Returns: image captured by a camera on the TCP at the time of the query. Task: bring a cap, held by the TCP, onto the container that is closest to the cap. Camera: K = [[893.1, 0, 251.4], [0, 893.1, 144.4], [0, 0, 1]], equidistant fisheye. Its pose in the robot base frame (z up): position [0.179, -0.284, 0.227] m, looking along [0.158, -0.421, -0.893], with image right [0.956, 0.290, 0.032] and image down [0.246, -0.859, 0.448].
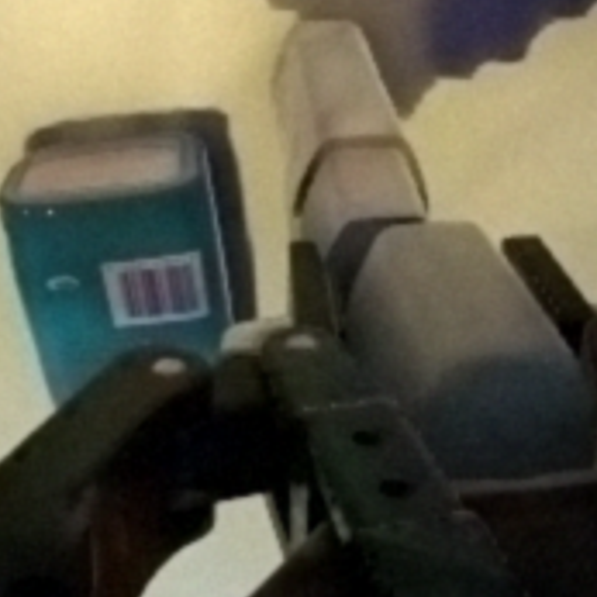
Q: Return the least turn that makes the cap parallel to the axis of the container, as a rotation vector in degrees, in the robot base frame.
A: [10, 2, 0]
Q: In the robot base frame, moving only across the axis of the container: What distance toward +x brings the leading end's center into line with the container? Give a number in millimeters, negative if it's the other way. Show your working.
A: Move to the right ≈ -5.8 mm, along [0.83, 0.56, 0.00]
Move away from the viewer ≈ 0.2 mm, along [0.56, -0.83, 0.00]
x: -5.8 × 0.83 + 0.2 × 0.56 = -4.7 mm
=> -4.7
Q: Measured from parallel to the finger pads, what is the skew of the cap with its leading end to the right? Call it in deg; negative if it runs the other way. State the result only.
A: -3
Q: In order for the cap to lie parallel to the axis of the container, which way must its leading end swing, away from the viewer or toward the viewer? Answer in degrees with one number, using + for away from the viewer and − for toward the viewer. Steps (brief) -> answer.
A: Leading end at [424, 345]
30 mm back along its center line: [468, 448]
If it were straight, that would be at [461, 475]
The difference has a component of 22.2 px toward the viewer
At about 4.48 px/mm, that's 22.2 / 4.48 = 5.0 mm
Its back end leans asin(5.0 / 30) = 10° that way, so its leading end points away from the viewer
=> -10
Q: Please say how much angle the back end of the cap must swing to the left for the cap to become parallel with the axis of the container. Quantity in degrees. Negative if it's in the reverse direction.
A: 3
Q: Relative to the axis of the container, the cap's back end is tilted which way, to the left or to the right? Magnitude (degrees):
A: 3° right
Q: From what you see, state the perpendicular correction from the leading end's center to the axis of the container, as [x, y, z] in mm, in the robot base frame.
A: [-4.7, -3.4, 0.0]
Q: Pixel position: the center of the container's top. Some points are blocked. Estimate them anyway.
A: [380, 311]
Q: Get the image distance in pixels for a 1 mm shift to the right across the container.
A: 5.5
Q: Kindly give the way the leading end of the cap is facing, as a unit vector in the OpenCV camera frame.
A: [-0.04, -0.28, 0.96]
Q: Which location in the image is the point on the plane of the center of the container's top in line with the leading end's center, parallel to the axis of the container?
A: [410, 302]
